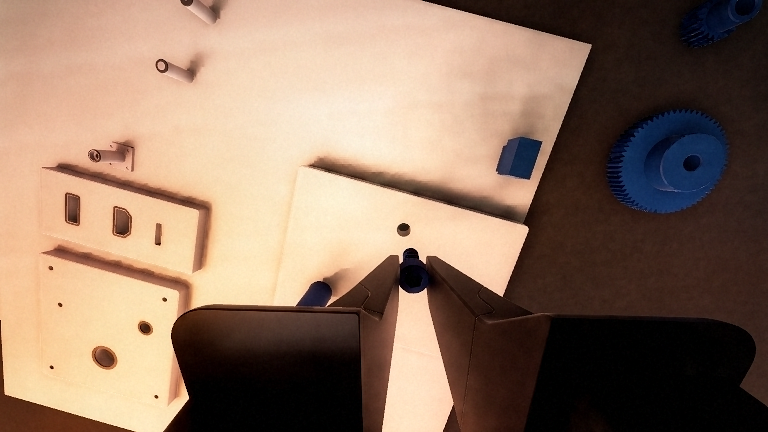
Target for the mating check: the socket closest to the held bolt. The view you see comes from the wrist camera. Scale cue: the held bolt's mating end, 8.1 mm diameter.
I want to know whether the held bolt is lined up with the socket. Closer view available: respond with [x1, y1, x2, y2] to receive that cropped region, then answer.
[380, 190, 480, 290]
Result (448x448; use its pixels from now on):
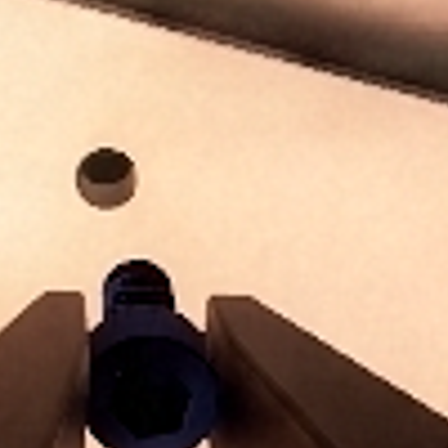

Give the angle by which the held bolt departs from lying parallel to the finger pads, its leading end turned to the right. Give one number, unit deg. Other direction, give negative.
1

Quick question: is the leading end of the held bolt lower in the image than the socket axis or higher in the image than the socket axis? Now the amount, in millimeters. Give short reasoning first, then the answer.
Leading end at (136, 291), socket at (106, 179)
Gap along the axis ≈ 34.6 mm
Pushed straight in, it lands at (126, 209)
Its miss has a component of 30.4 px toward the bottom of the picture
Scale that way ≈ 6.73 px/mm
Offset = 30.4 / 6.73 = 4.5 mm
Answer: 4.5 mm lower

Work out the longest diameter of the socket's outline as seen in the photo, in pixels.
63

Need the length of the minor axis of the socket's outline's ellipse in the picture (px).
60

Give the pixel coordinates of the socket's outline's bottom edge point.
(106, 209)

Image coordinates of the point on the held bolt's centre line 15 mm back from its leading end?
(143, 342)

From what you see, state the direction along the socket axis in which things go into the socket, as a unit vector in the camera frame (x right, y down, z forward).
[0.06, -0.19, 0.98]

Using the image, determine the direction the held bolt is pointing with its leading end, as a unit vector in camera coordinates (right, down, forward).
[0.06, -0.19, 0.98]
